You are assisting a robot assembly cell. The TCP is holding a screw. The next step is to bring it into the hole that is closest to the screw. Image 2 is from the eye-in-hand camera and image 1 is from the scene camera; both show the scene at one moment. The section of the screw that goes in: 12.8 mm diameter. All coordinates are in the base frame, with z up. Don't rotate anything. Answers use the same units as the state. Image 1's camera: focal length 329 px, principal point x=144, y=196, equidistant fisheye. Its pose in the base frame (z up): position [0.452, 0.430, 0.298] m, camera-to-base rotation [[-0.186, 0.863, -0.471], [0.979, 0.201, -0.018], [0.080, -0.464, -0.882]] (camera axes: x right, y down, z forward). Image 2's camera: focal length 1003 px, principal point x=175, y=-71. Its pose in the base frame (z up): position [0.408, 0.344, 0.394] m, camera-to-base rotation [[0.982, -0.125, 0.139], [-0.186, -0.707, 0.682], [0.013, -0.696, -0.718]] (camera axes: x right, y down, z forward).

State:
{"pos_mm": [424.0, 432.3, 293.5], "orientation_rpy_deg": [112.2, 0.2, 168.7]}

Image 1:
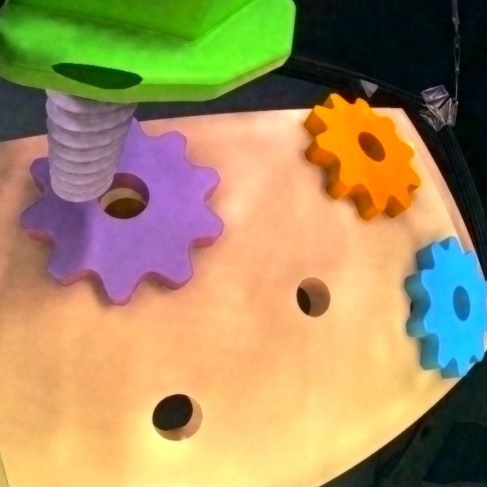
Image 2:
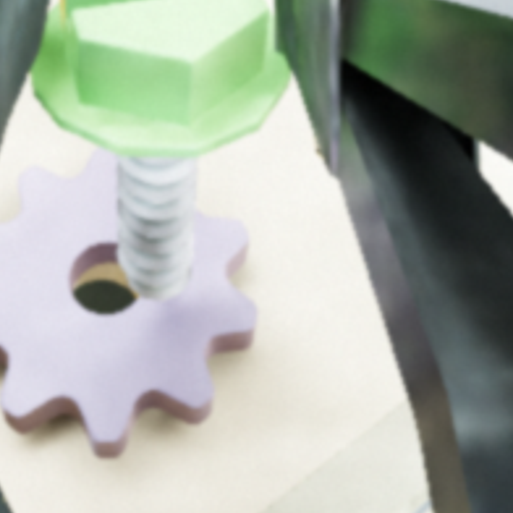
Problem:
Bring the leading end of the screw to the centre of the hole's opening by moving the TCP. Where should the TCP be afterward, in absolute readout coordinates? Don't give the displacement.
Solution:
[416.3, 440.5, 277.1]
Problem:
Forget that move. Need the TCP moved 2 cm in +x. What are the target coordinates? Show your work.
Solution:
Now at [424.0, 432.3, 293.5]
Move by [20.0, 0.0, 0.0]
x: 424.0 + 20.0 = 444.0
y: 432.3 + 0.0 = 432.3
z: 293.5 + 0.0 = 293.5
Final answer: [444.0, 432.3, 293.5]
